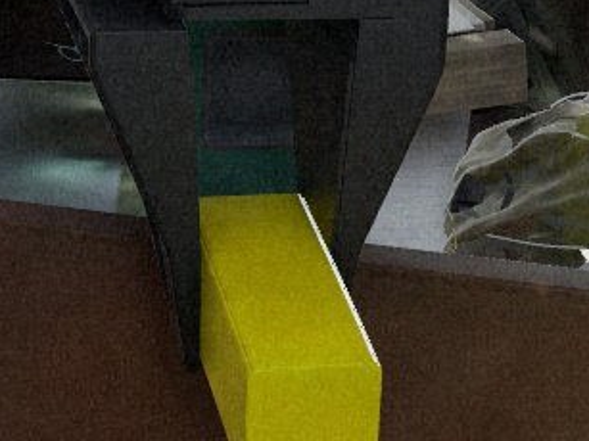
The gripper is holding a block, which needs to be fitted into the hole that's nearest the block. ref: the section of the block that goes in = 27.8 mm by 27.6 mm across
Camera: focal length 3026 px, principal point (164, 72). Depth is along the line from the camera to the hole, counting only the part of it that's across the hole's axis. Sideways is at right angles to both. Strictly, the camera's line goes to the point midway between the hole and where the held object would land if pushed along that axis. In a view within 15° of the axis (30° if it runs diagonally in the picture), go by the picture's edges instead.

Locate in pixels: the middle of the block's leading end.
(242, 249)

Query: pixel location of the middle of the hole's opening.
(264, 91)

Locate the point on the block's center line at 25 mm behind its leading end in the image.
(261, 298)

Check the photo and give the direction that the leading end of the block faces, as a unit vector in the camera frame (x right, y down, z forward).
[-0.15, -0.37, 0.92]

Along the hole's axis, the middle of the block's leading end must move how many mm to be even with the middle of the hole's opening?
73.9 mm

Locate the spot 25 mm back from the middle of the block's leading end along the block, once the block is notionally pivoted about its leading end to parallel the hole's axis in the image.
(260, 299)

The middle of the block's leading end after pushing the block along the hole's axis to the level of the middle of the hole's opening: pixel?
(193, 119)

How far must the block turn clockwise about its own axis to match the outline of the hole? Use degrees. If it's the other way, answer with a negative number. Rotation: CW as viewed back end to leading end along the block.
1.0

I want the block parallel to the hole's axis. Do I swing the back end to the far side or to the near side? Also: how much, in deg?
0.4 deg to the far side
